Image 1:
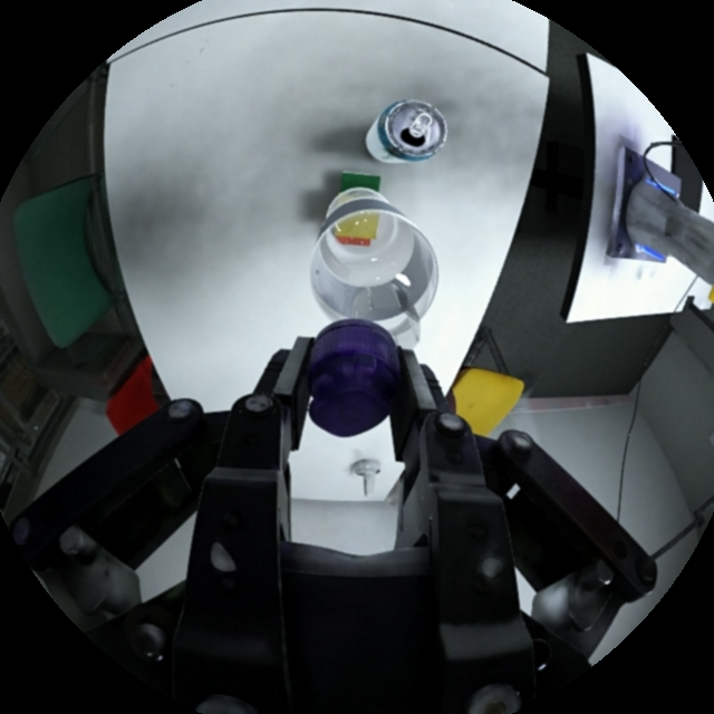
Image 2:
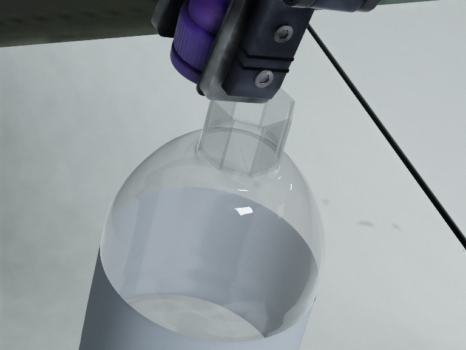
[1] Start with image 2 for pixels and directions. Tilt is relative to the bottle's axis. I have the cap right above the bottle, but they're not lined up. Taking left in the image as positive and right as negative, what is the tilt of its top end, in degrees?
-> 1.7°
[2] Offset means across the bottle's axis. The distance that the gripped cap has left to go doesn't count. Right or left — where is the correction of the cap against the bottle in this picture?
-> Right
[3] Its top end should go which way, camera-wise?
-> Toward the camera.
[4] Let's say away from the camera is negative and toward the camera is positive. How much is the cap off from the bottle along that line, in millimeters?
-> -7 mm
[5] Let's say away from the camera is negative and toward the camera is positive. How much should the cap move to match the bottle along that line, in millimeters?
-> +7 mm
